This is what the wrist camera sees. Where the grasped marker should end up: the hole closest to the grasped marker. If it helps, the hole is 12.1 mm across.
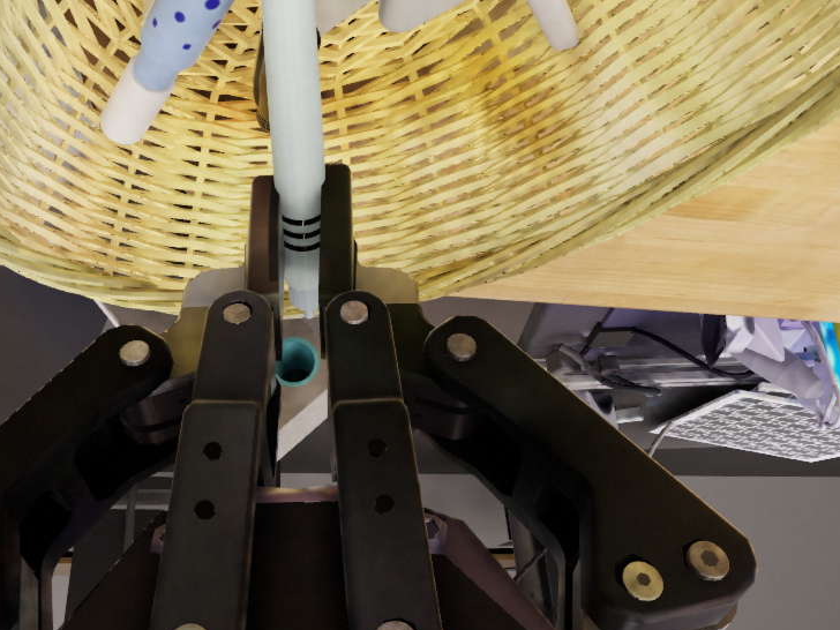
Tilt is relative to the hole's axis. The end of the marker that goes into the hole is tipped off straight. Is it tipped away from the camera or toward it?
toward
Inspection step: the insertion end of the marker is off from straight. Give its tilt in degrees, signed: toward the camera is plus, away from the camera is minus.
19°
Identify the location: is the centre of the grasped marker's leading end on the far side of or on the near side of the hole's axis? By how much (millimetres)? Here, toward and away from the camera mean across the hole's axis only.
0.6 mm to the far side
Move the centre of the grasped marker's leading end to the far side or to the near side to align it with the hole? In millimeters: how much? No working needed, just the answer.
0.6 mm to the near side
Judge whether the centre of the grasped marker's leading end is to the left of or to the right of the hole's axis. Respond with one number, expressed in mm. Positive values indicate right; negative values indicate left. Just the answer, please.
5.3
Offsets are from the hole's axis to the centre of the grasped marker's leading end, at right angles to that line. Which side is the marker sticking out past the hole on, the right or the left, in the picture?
right
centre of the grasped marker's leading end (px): (309,316)
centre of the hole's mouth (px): (293,361)
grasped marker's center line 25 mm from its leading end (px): (304,248)
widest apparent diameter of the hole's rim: 42 px
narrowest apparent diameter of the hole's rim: 41 px
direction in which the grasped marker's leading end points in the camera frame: [0.04, 0.71, 0.70]
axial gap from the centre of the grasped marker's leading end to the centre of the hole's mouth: 33.8 mm
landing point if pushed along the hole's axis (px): (311,357)
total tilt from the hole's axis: 19 deg
